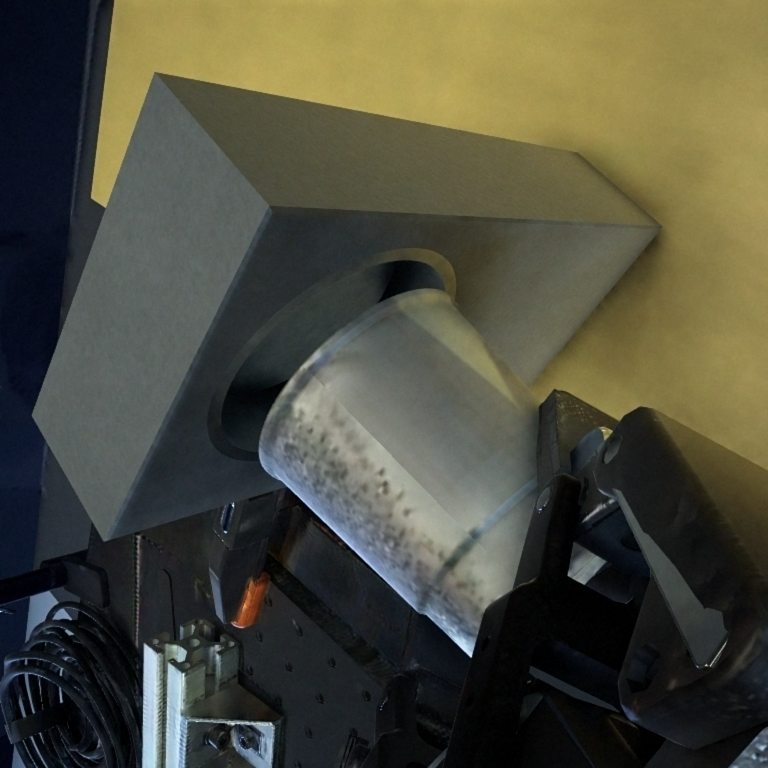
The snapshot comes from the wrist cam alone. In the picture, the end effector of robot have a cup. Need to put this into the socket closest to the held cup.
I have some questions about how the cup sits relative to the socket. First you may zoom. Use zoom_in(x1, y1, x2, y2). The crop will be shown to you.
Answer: zoom_in(90, 210, 540, 660)
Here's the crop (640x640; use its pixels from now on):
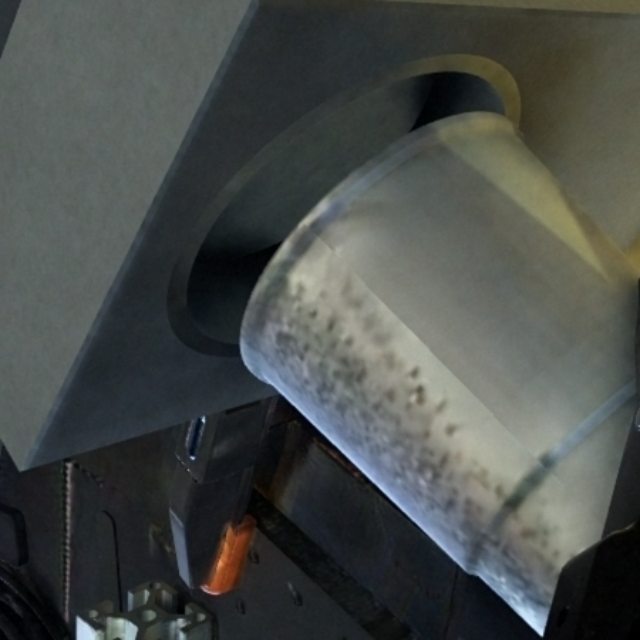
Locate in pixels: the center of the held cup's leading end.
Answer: (387, 250)
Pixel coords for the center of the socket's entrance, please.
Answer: (355, 217)
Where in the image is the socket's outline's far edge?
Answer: (402, 274)
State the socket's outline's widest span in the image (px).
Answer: 382 px
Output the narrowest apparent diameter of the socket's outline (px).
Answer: 171 px
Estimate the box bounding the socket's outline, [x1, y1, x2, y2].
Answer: [188, 71, 504, 343]
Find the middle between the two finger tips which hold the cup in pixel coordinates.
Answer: (613, 403)
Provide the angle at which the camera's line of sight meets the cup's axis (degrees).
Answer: 66°
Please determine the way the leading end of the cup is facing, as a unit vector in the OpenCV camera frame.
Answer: [-0.64, -0.66, 0.39]
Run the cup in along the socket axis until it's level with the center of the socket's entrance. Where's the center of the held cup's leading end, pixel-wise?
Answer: (371, 231)
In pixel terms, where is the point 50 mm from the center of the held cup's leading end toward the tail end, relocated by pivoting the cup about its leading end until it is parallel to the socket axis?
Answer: (561, 465)
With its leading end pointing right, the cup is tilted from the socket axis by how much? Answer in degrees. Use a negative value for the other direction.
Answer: -4
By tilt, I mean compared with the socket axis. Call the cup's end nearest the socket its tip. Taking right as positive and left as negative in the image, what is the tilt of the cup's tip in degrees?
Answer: -4°
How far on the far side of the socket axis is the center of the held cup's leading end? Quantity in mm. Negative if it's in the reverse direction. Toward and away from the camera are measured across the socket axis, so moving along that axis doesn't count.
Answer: 8.7
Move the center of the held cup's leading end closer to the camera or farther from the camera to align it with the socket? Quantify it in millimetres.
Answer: Closer, 8.7 mm
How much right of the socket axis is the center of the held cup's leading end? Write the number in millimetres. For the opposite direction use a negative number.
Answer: 0.6
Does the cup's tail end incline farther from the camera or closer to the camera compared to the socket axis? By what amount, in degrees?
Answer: 0°
